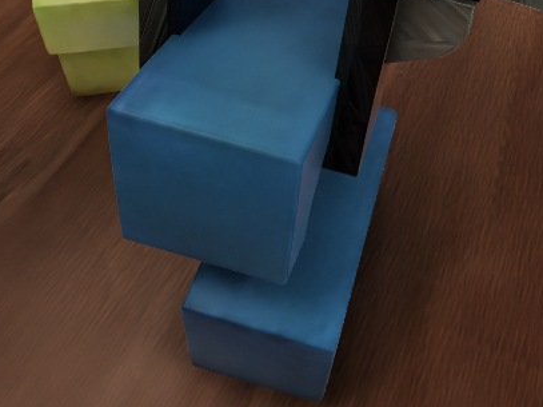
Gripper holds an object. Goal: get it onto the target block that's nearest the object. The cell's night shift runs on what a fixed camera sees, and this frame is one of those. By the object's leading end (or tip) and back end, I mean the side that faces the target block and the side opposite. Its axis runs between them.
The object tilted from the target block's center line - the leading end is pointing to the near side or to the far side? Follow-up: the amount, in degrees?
8.7° to the near side
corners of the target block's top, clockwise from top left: [283, 78], [400, 109], [336, 353], [176, 309]
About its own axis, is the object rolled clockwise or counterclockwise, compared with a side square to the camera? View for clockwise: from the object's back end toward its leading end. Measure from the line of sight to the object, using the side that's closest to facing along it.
clockwise
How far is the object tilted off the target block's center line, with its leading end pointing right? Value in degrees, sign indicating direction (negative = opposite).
-1.6
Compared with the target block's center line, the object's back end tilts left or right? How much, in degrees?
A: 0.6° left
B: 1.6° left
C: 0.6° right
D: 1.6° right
D
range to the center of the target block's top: 13.0 cm
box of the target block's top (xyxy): [176, 78, 400, 353]
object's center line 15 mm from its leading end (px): [268, 92]
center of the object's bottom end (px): [264, 149]
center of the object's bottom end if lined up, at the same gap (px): [307, 179]
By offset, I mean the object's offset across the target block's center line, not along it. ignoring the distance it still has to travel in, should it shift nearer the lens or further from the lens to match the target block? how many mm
nearer the lens, 7 mm
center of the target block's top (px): [305, 193]
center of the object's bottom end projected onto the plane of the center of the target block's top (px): [263, 164]
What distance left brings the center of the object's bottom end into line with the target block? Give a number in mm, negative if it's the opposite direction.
-9
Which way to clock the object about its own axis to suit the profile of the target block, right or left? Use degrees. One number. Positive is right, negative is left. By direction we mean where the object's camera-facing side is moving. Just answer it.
1.2
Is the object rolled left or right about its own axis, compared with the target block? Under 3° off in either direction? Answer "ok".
ok
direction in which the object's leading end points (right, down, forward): [-0.17, 0.76, 0.63]
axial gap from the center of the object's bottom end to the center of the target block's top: 5 mm
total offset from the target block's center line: 11 mm
